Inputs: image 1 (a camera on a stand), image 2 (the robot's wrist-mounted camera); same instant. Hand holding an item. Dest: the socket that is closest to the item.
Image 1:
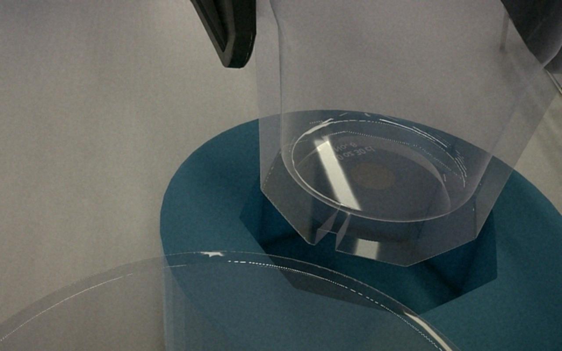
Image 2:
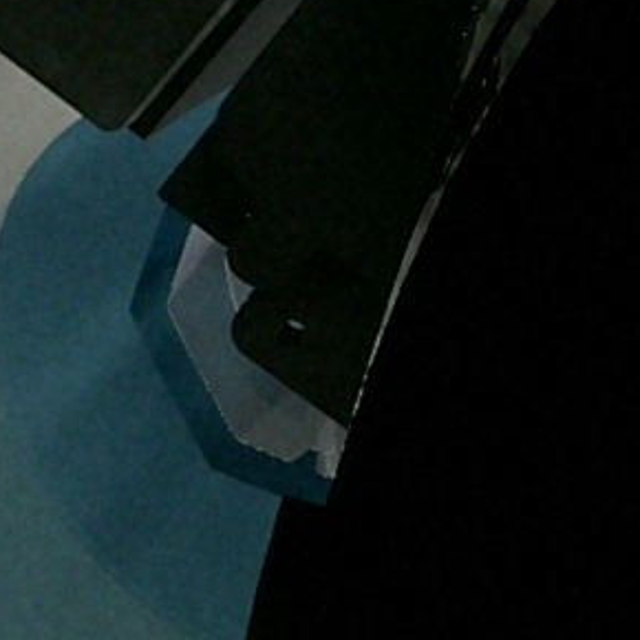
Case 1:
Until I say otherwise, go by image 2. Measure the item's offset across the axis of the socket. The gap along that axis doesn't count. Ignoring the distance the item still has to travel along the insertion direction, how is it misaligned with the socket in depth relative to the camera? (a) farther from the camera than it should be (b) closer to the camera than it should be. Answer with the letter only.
b
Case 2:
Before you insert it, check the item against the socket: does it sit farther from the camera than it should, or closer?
Closer
